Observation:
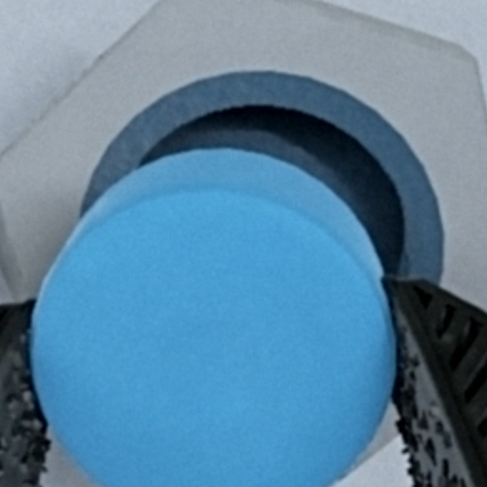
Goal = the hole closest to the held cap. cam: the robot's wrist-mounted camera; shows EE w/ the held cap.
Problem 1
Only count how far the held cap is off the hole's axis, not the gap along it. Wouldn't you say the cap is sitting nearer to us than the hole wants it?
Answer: Yes
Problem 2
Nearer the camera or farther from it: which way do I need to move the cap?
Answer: Farther from it.
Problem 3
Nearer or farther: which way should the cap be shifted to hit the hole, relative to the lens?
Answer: Farther
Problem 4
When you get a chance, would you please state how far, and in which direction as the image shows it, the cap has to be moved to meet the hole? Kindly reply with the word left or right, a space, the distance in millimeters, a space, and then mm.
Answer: right 3 mm
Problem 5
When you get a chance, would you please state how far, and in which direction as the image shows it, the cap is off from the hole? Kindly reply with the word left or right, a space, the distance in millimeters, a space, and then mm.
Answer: left 3 mm
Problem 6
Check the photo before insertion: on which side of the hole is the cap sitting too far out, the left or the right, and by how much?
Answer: The left, 3 mm
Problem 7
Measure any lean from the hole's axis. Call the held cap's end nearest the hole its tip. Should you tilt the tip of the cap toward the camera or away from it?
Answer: toward
